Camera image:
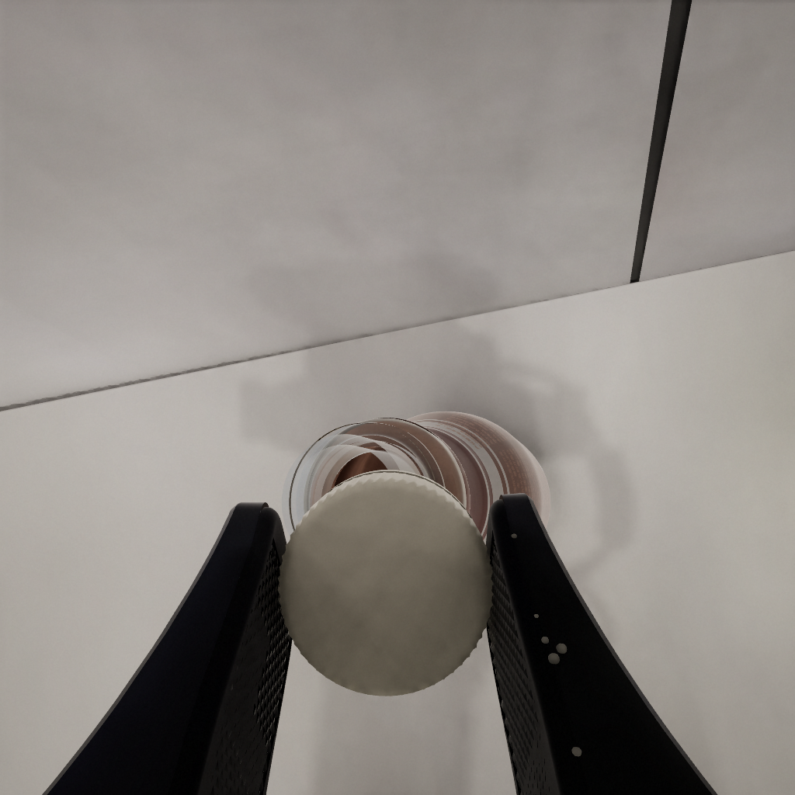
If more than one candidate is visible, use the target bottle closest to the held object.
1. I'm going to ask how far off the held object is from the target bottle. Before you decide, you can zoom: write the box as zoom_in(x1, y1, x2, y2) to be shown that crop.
zoom_in(160, 365, 590, 795)
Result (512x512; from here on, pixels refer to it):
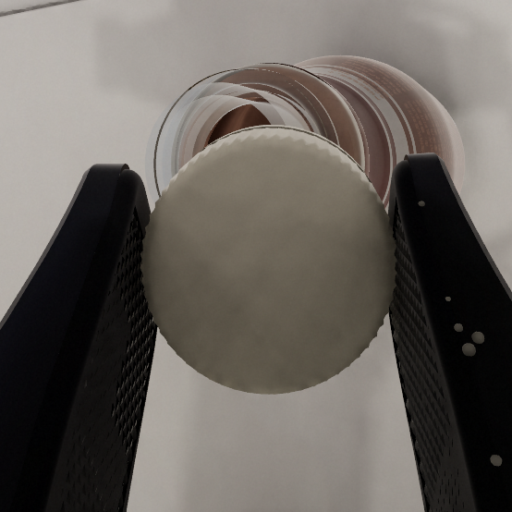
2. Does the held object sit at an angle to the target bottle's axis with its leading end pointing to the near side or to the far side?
Far side
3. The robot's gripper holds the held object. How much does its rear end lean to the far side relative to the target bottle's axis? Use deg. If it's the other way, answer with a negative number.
-14.4
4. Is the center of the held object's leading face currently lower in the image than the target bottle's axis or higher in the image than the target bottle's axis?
Lower
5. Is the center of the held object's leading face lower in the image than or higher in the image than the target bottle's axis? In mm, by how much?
Lower, 12.1 mm
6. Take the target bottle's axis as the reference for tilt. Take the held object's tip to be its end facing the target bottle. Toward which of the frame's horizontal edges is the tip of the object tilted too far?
Toward the top edge
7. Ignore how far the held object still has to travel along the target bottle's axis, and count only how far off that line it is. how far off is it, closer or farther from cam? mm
closer, 10.5 mm
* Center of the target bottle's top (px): (217, 162)
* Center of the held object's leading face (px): (272, 238)
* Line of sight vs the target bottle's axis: 21.5 deg
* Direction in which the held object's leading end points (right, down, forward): [0.02, 0.04, 1.00]
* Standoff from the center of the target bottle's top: 9.2 mm
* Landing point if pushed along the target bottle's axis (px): (291, 232)
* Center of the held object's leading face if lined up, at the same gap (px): (194, 162)
